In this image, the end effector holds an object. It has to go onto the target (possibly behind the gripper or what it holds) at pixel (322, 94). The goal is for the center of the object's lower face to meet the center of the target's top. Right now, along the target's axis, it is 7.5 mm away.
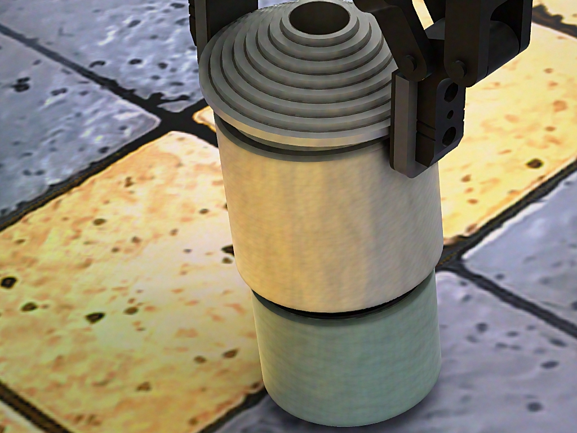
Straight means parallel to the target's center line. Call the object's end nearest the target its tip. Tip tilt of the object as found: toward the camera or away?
As found, the tip is tilted 3.0° away from the camera.
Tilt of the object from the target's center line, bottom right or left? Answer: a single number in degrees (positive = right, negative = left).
-4.7
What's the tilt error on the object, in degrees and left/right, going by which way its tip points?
4.7° left
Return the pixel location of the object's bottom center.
(319, 74)
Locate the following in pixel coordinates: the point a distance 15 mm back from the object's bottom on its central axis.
(319, 34)
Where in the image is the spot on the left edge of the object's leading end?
(198, 79)
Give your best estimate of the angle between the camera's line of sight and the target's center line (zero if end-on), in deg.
57.3
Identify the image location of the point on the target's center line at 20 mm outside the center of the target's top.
(316, 40)
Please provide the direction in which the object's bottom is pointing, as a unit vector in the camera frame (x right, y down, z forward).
[0.02, 0.77, 0.63]
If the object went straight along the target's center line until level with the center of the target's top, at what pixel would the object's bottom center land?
(322, 94)
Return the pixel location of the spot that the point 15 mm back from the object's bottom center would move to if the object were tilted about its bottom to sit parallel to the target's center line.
(315, 33)
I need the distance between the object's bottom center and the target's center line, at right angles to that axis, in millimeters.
0.2
